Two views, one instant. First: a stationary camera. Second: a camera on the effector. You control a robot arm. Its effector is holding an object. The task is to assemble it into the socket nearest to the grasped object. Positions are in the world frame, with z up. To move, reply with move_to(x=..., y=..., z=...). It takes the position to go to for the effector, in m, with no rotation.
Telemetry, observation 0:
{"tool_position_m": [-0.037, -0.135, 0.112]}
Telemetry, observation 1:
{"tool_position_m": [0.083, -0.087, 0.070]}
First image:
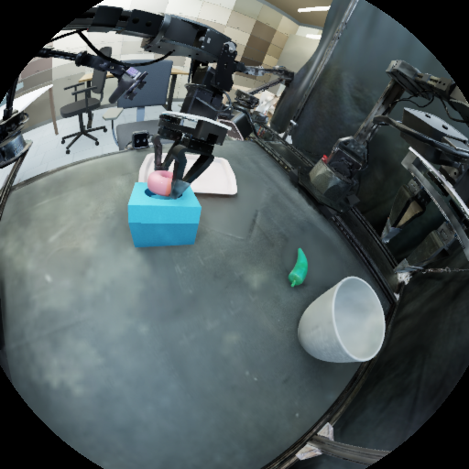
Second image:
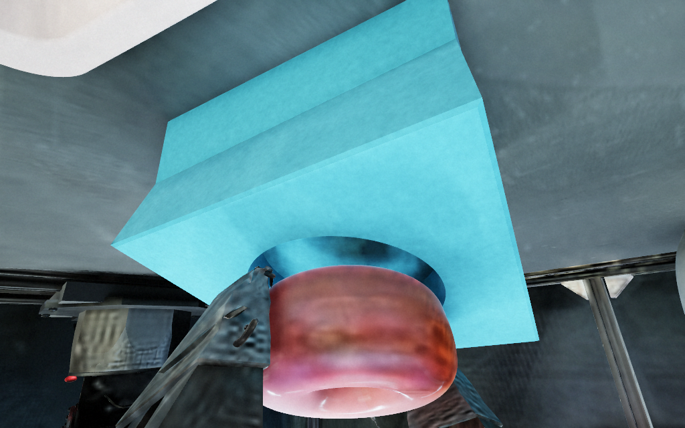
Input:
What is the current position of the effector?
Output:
[0.083, -0.087, 0.070]
